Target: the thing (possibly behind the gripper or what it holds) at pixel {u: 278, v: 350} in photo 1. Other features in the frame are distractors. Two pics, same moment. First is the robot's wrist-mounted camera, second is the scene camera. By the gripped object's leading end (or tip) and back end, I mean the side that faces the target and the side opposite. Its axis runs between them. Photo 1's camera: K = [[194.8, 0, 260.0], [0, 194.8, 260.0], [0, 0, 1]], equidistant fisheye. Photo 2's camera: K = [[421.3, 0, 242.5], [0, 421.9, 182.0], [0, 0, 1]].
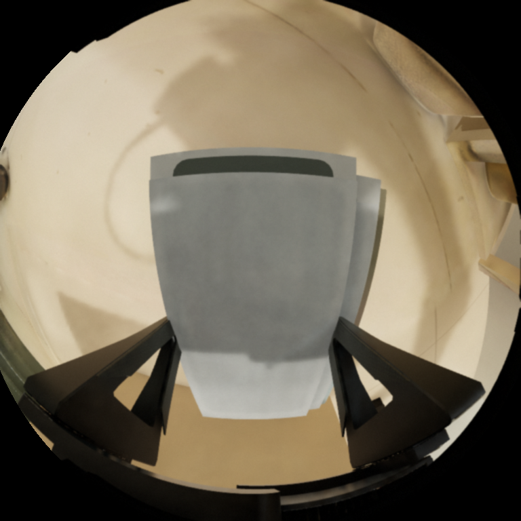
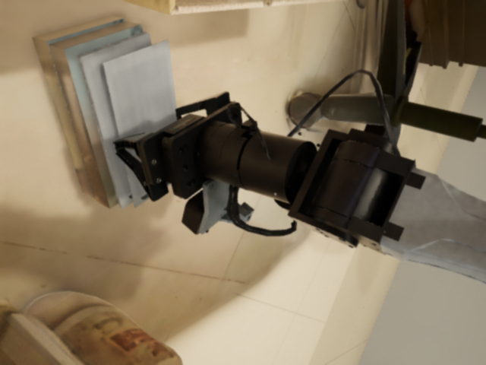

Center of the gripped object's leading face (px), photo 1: (253, 344)
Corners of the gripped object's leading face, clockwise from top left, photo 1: (151, 156), (355, 157), (305, 414), (203, 415)
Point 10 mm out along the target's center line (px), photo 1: (280, 364)
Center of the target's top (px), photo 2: (135, 123)
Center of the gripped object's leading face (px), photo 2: (150, 128)
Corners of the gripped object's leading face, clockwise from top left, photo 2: (102, 62), (167, 39), (184, 175), (134, 208)
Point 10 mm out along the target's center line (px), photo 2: (141, 126)
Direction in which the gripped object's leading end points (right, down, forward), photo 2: [-0.79, -0.36, 0.50]
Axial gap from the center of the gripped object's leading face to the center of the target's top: 4.8 mm
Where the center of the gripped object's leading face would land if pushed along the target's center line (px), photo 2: (147, 127)
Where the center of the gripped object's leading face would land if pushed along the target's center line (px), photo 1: (253, 337)
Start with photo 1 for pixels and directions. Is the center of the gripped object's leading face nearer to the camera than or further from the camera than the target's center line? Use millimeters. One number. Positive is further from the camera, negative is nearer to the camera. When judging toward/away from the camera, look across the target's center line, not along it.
-11.7
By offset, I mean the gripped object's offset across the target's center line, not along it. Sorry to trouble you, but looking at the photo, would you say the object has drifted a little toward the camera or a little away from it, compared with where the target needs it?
toward
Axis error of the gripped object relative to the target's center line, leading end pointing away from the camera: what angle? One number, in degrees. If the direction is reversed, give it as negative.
2
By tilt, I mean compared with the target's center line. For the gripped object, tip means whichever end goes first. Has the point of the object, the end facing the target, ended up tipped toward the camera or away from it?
Away from it
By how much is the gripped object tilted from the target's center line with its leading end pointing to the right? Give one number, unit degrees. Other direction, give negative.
-1
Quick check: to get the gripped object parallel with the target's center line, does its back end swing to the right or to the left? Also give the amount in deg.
1° left
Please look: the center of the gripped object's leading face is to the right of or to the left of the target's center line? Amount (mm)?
13.3 mm left
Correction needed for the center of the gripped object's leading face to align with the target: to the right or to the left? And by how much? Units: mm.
13.3 mm right
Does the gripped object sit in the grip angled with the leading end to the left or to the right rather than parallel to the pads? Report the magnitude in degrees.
Can't tell exactly from this view: somewhere between 10° left and 45° right. I'd look again from closer, or from another side.
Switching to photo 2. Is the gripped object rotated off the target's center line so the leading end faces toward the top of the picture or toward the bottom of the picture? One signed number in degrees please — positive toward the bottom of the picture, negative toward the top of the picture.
-2
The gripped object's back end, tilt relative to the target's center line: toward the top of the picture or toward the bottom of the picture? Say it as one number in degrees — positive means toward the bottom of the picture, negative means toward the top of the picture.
2
